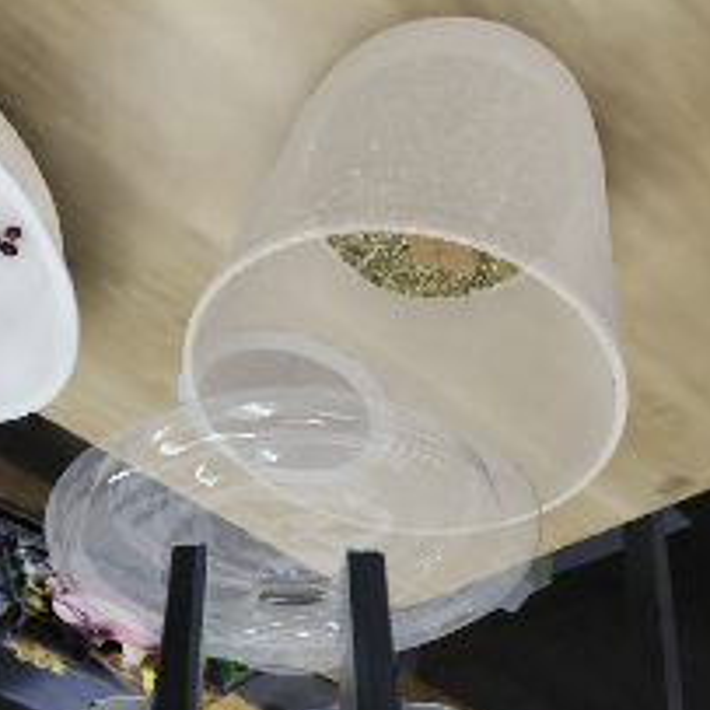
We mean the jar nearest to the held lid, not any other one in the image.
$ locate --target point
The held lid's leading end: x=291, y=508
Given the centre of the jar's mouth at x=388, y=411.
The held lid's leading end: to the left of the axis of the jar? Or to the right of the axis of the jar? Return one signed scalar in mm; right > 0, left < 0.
-14.1
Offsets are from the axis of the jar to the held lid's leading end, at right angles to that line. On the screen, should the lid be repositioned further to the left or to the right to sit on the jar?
It should be repositioned further to the right.
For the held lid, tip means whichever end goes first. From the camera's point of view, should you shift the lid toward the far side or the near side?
The near side
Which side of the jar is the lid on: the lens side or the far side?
the far side
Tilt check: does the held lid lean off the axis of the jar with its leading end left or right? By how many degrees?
Left, 14°
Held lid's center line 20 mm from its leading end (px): x=292, y=600
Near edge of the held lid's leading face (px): x=314, y=377
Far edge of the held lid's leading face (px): x=276, y=596
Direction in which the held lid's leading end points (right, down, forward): [0.00, -0.77, 0.64]
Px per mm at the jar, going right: 4.9
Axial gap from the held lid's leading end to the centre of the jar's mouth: 20.9 mm
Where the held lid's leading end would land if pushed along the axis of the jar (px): x=314, y=431
